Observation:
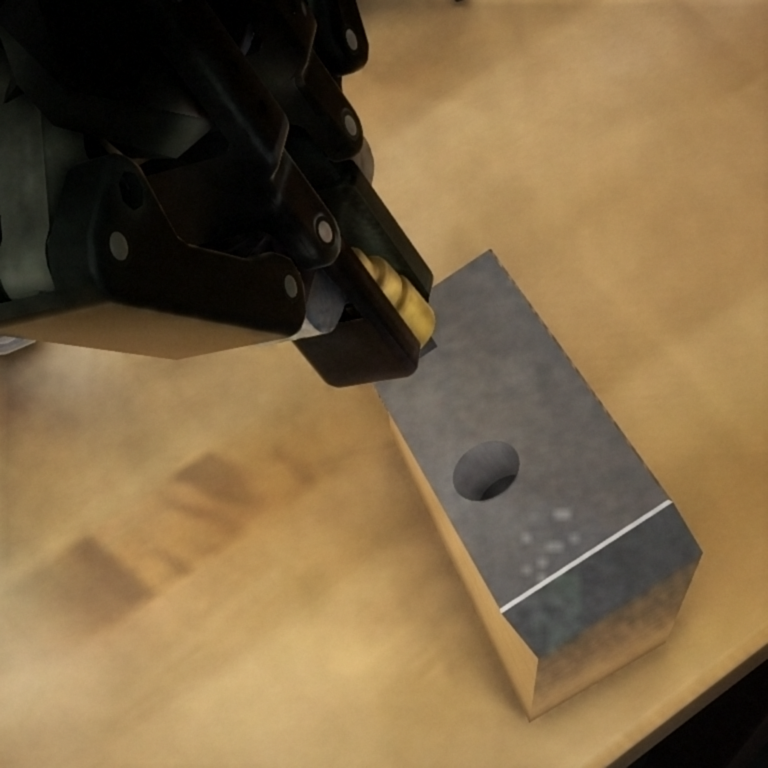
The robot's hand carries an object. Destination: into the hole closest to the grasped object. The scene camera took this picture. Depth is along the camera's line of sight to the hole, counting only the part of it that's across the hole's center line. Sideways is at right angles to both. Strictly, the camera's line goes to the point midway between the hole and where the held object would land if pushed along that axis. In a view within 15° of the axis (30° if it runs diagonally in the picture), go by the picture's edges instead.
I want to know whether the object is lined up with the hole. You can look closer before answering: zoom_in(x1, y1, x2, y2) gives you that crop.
zoom_in(320, 280, 620, 580)
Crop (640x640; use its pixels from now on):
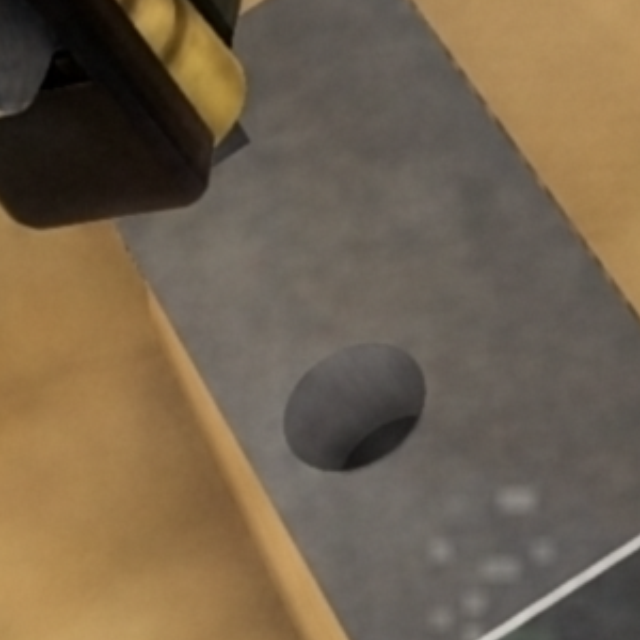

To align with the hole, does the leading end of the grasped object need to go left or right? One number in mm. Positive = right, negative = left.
-3.0

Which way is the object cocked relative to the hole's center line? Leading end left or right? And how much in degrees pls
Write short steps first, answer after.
Leading end at (177, 113)
10 mm back along its center line: (126, 52)
If it were straight, that would be at (132, 51)
The difference has a component of 5.5 px left
At about 10.53 px/mm, that's 5.5 / 10.53 = 0.5 mm
Its rear end leans asin(0.5 / 10) = 3° that way, so its leading end points right
Answer: right, 3°

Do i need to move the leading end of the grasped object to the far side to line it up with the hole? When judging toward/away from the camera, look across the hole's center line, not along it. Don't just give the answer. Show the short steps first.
Leading end at (177, 113), hole at (353, 406)
Gap along the axis ≈ 46.3 mm
Pushed straight in, it lands at (361, 369)
Its miss has a component of 26.0 px to the far side
Scale that way ≈ 7.13 px/mm
Offset = 26.0 / 7.13 = 3.6 mm
Answer: no

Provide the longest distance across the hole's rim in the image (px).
153 px

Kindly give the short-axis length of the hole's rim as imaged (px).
115 px

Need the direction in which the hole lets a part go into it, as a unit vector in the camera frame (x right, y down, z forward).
[0.43, 0.57, 0.70]

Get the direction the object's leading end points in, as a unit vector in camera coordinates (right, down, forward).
[0.49, 0.55, 0.67]

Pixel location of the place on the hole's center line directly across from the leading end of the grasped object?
(167, 152)
